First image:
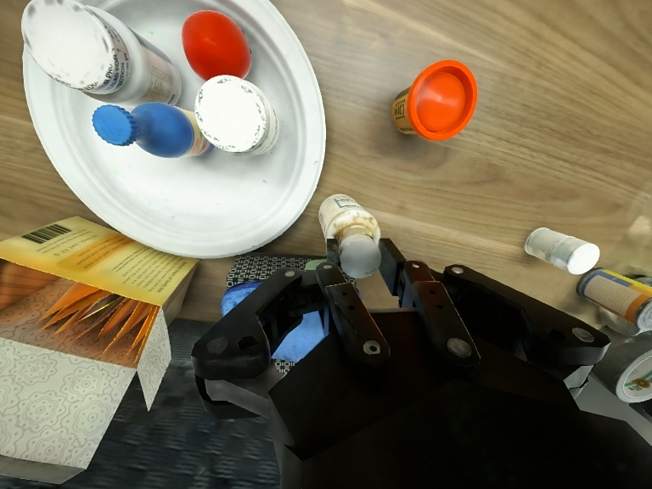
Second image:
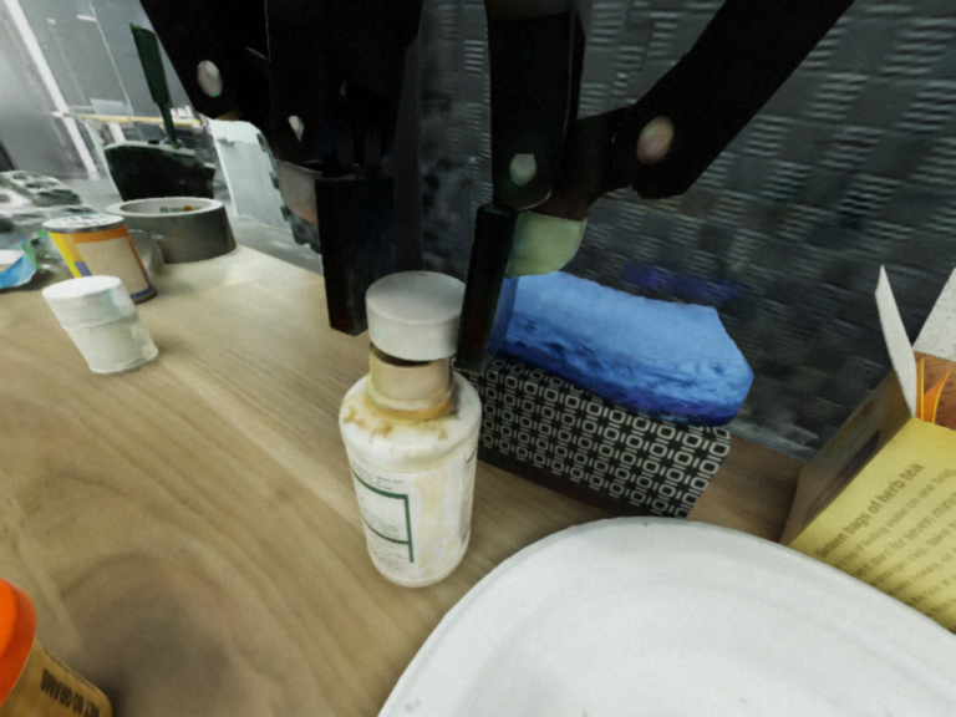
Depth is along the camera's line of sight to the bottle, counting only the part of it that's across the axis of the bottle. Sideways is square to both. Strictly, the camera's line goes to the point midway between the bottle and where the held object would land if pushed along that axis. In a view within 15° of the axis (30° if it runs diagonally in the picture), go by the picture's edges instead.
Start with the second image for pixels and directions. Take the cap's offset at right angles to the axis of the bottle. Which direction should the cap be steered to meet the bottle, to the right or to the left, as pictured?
It should be steered to the left.
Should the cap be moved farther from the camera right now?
No
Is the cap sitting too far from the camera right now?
Yes
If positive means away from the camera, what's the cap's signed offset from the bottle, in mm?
+1 mm
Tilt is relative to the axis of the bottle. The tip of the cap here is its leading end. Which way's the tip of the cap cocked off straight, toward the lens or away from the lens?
Away
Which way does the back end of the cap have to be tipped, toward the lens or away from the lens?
Away from the lens
